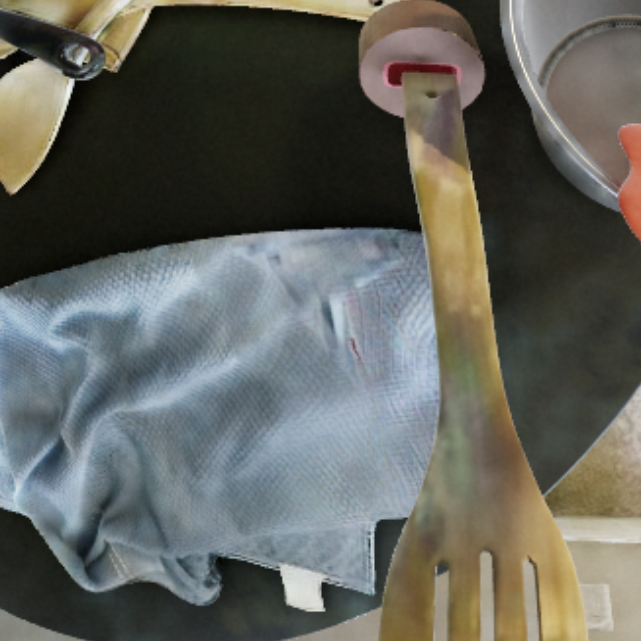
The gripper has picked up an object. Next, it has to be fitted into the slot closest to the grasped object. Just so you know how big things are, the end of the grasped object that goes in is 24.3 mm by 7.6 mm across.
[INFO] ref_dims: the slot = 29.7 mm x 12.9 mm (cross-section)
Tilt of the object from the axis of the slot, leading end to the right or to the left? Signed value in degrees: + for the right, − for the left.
0

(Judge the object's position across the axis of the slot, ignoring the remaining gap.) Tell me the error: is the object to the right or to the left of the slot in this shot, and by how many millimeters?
To the right, 2.8 millimeters

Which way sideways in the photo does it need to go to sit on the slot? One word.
left

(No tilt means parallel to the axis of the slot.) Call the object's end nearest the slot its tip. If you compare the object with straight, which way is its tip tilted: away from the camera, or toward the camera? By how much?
Toward the camera, 4 degrees

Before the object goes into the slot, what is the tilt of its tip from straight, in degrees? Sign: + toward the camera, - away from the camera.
+4°

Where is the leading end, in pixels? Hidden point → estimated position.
(429,76)

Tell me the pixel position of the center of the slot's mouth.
(422,75)

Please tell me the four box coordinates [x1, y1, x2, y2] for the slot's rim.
[387, 63, 457, 87]

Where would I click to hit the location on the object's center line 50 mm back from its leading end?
(439,138)

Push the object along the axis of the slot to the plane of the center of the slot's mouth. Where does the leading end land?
(428,74)
